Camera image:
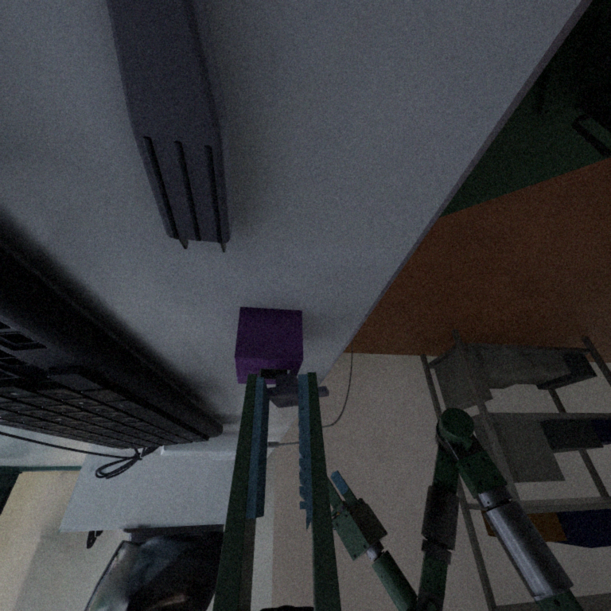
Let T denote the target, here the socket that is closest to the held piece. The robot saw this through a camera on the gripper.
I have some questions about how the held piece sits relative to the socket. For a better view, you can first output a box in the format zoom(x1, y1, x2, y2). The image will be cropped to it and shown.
zoom(220, 320, 320, 420)
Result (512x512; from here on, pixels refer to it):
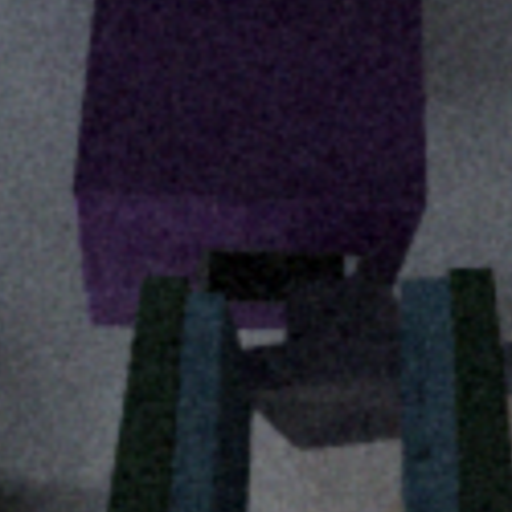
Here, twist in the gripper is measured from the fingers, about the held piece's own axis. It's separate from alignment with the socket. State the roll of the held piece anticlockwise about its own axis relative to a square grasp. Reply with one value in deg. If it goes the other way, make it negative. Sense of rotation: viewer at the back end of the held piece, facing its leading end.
15
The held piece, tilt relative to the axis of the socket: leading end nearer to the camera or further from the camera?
Further
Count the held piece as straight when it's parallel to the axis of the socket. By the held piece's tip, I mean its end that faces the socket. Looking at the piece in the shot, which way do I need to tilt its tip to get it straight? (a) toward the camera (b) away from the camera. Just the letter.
a
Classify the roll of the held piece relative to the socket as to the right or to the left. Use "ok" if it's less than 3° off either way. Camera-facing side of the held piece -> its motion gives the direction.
Left
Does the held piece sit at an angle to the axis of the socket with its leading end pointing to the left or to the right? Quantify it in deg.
Right, 1°
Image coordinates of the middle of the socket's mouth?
(280, 278)
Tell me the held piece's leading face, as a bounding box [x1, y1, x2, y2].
[286, 271, 404, 321]
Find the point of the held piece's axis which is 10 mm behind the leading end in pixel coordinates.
(345, 400)
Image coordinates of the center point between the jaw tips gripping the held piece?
(326, 336)
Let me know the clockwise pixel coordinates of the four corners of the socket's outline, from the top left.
(210, 251), (359, 255), (343, 302), (205, 299)
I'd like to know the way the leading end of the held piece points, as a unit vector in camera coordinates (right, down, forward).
[-0.03, -0.78, 0.63]
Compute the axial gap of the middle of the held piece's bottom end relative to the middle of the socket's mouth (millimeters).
1.8 mm
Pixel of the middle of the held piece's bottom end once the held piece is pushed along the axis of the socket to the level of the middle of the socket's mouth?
(346, 278)
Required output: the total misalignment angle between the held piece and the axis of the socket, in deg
6°
